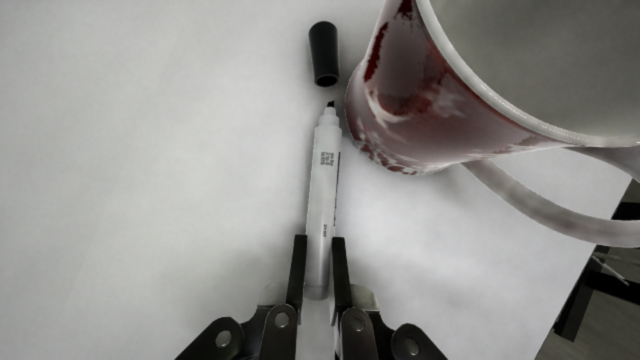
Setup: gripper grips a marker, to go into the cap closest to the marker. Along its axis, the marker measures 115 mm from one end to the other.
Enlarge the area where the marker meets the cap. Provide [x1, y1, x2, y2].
[280, 50, 390, 160]
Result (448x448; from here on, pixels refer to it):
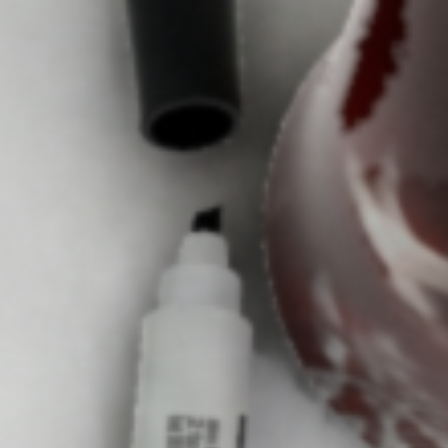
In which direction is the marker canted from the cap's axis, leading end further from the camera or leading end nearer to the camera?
further
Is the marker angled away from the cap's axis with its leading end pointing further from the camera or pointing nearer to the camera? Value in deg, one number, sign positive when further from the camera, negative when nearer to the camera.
+6
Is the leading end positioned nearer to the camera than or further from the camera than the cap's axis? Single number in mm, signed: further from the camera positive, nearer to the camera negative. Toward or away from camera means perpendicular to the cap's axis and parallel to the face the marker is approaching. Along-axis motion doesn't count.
-1.4
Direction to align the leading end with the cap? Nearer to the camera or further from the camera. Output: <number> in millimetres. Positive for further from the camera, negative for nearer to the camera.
+1.4
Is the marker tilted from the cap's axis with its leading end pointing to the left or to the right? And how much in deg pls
right, 8 deg
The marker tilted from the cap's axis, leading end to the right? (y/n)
yes
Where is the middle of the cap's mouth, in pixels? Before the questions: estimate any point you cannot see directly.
(191, 126)
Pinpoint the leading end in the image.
(210, 207)
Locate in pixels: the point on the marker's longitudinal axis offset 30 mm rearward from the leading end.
(196, 393)
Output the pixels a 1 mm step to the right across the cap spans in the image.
6.3
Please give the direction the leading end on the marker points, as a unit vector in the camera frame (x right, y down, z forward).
[0.08, -0.99, 0.13]
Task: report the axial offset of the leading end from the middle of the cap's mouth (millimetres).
14.0 mm
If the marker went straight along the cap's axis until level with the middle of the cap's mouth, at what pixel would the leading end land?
(204, 120)
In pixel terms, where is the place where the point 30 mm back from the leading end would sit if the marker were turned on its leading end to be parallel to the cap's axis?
(225, 398)
